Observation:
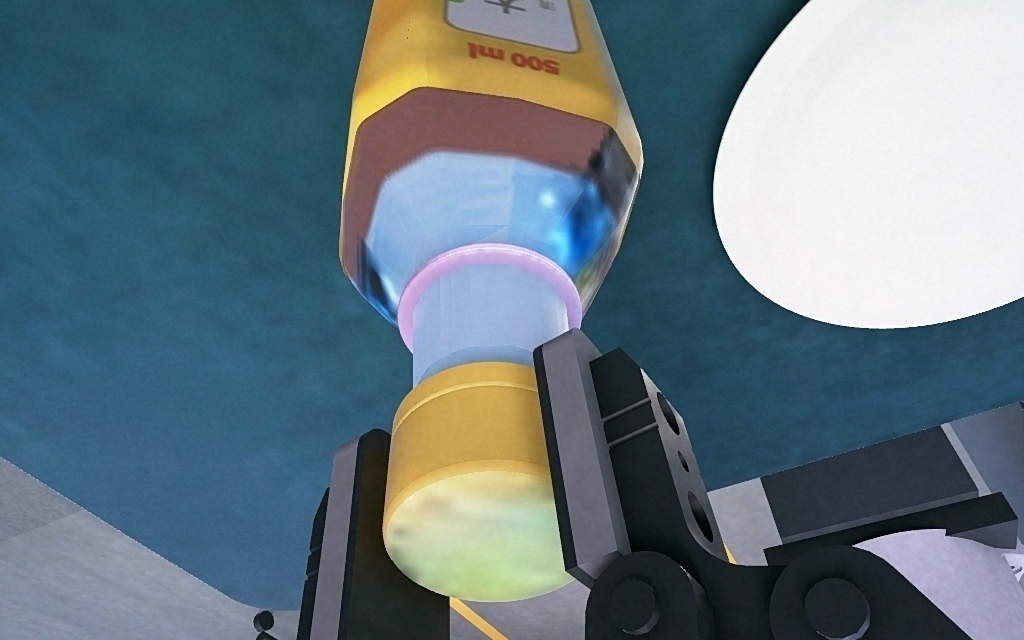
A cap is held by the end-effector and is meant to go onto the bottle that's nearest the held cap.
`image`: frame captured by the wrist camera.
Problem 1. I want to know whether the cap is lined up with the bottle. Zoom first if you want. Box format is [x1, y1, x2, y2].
[340, 250, 710, 620]
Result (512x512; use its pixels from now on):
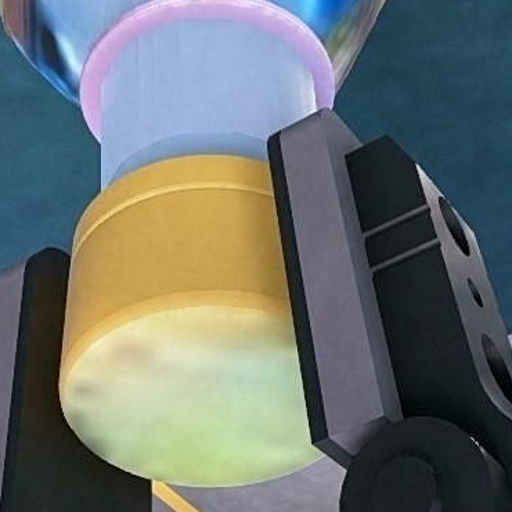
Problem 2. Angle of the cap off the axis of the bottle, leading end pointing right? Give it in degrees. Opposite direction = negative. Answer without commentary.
1
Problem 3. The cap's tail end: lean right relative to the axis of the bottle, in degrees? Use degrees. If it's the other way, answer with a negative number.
-1
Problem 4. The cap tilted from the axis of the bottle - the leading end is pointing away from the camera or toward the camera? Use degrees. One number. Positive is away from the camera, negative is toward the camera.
5
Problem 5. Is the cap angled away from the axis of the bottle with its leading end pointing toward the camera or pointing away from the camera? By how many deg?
5° away
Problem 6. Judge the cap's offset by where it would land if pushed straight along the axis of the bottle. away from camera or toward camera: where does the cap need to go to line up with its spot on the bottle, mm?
toward camera, 2.1 mm
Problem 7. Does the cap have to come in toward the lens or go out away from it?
in
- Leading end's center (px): (210, 255)
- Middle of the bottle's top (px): (213, 210)
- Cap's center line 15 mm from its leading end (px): (210, 359)
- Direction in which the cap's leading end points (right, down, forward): [-0.02, -0.62, 0.79]
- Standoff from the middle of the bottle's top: 5.0 mm
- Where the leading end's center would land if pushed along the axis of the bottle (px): (209, 222)
